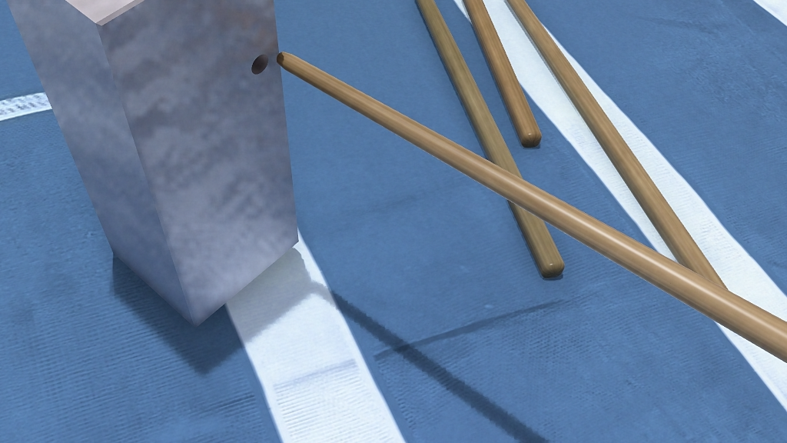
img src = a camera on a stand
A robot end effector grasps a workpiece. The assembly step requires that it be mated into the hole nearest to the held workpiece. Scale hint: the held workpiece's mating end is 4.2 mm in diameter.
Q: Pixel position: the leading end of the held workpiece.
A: [279, 56]
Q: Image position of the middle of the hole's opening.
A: [260, 64]
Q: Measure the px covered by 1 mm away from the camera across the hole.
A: 2.6
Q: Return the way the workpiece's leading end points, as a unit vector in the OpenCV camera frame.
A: [-0.79, -0.49, 0.36]
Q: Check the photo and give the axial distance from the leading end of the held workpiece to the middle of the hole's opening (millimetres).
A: 1.2 mm
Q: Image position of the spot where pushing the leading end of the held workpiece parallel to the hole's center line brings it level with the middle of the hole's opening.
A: [275, 54]
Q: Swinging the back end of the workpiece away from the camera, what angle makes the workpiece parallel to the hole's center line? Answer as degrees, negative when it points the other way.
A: -1
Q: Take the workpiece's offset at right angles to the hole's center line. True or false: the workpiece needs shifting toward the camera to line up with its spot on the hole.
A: True
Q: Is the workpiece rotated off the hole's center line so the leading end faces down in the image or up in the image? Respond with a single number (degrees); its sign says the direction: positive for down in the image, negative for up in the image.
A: +5
